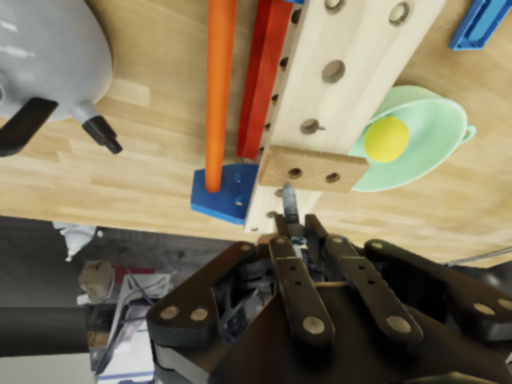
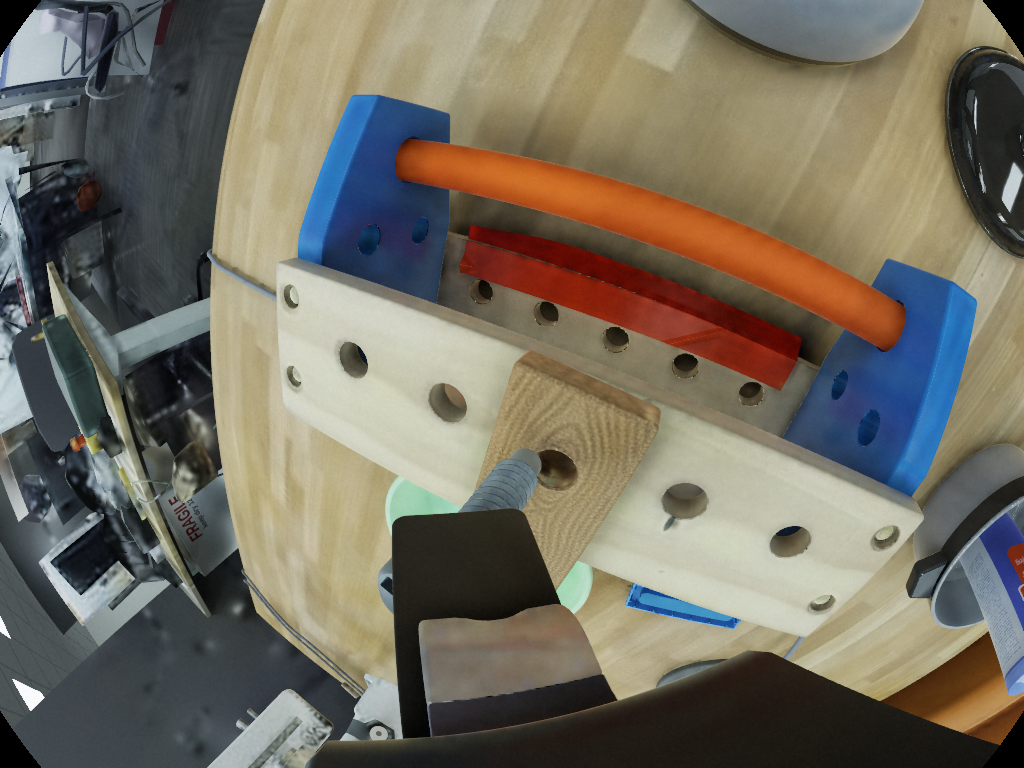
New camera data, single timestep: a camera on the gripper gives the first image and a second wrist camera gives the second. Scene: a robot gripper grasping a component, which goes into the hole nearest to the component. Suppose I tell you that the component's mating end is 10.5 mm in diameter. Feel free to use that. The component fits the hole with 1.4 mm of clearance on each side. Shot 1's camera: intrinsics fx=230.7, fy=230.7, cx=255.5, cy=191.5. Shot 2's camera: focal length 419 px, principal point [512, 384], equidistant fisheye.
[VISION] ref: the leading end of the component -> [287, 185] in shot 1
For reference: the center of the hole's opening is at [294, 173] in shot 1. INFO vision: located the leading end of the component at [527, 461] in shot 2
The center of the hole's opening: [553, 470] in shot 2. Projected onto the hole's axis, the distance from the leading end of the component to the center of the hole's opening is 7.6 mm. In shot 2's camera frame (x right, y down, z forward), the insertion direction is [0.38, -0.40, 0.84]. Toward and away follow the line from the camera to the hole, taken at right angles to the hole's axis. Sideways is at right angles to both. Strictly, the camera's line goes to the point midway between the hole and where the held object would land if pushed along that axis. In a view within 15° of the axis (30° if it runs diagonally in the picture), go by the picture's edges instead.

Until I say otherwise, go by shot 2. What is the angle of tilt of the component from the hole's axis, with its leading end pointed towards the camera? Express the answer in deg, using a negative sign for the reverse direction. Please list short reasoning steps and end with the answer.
Leading end at [527, 461]
10 mm back along its center line: [512, 481]
If it were straight, that would be at [512, 483]
The difference has a component of 1.7 px closer to the camera
At about 2.98 px/mm, that's 1.7 / 2.98 = 0.6 mm
Its tail end leans asin(0.6 / 10) = 3° that way, so its leading end points farther from the camera
Answer: -3
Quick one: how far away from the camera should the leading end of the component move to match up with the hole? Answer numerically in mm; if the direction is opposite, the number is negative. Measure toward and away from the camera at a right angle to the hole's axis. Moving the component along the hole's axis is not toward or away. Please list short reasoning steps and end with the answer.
Shot 2: leading end at [527, 461], hole at [553, 470]
Shot 1: leading end at [287, 185], hole at [294, 173]
Let g be the gap along the axis, d the offset away from shot 2's camera, and s the offset to the right in shot 2
s ≈ -7.4 mm
In shot 2 it looks 1.1 mm out along the axis: 0.64 g + 0.77 d + 0.04 s = 1.1
In shot 1 it looks -8.0 mm across the axis (right is positive): 0.81 d + 0.58 s = -8.0
Solving: g = 7.7 mm, d = -4.6 mm
Answer: 4.6
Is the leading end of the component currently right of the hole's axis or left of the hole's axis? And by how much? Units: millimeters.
Left, 7.4 mm
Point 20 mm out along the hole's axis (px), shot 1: [299, 192]
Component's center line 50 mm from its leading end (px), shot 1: [294, 239]
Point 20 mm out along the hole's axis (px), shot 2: [528, 516]
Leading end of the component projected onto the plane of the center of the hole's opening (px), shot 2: [536, 446]
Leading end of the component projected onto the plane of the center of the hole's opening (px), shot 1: [286, 178]
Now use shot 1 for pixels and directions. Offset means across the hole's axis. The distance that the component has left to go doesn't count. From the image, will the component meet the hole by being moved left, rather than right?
No
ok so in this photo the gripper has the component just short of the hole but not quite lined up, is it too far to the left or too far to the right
too far to the left
